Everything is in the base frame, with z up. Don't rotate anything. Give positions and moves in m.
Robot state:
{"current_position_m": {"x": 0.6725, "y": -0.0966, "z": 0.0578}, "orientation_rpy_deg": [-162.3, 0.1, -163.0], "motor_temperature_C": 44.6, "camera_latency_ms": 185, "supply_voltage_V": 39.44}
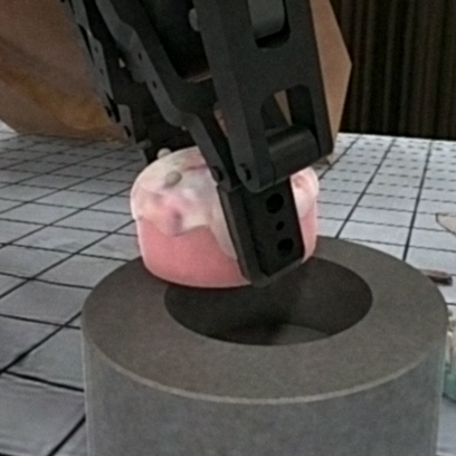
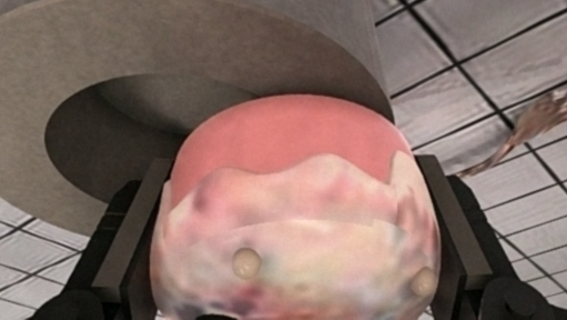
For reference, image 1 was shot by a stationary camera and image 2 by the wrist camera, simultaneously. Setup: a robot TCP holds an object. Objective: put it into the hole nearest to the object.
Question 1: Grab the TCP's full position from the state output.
{"x": 0.6725, "y": -0.0966, "z": 0.0578}
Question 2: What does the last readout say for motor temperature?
44.6 C
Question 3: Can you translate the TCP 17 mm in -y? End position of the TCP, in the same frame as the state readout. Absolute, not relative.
{"x": 0.6725, "y": -0.1136, "z": 0.0578}
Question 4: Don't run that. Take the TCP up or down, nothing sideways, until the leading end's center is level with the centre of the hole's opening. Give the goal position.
{"x": 0.6725, "y": -0.0966, "z": 0.0547}
